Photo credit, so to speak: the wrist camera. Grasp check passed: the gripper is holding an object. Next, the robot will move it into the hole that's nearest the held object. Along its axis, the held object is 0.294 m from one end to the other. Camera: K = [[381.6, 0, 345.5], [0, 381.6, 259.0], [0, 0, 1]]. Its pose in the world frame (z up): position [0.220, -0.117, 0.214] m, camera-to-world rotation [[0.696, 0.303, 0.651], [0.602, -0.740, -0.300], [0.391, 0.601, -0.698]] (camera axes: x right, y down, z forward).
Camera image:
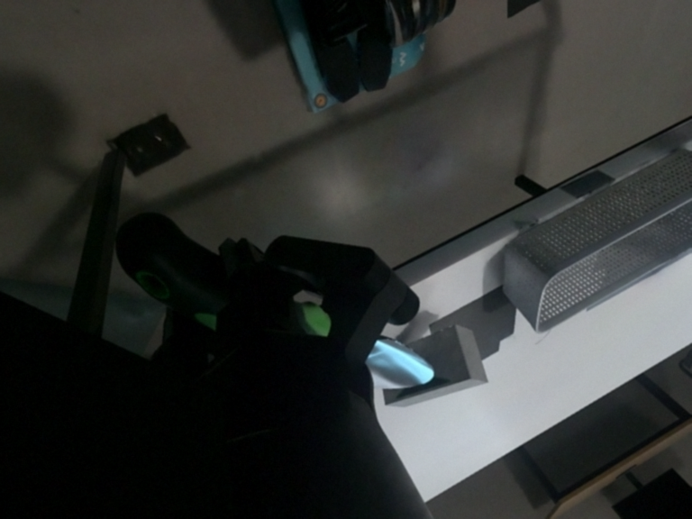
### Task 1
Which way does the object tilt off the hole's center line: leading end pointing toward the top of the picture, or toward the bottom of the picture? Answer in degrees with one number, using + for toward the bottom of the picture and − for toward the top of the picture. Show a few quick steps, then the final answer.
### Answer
Leading end at (417, 384)
50 mm back along its center line: (394, 371)
If it were straight, that would be at (384, 379)
The difference has a component of 9.2 px toward the top of the picture
At about 1.21 px/mm, that's 9.2 / 1.21 = 7.6 mm
Its tail end leans asin(7.6 / 50) = 9° that way, so its leading end points toward the bottom of the picture
Answer: 9

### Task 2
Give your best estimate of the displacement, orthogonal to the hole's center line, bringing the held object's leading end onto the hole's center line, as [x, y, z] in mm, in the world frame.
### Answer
[0.0, -1.8, -1.2]

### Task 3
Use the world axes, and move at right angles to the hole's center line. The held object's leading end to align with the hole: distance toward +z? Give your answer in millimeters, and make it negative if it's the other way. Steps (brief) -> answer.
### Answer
Move toward the bottom of the picture ≈ 0.4 mm, along [0.00, -0.71, 0.71]
Move away from the viewer ≈ 2.1 mm, along [0.00, -0.71, -0.71]
z: 0.4 × 0.71 + 2.1 × -0.71 = -1.2 mm
Answer: -1.2

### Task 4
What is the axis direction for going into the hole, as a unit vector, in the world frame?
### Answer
[1.00, 0.00, 0.00]

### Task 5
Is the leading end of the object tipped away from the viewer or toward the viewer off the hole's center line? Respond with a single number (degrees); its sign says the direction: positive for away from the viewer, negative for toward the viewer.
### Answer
10

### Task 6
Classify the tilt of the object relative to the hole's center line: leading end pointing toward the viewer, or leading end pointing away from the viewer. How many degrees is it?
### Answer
Away, 10 degrees

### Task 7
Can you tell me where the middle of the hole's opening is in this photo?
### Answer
(420, 385)

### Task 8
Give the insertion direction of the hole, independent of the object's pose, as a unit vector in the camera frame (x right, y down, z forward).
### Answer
[0.70, 0.30, 0.65]

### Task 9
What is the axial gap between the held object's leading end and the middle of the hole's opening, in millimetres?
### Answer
8.1 mm

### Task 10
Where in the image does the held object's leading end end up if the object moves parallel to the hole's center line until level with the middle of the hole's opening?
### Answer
(422, 385)
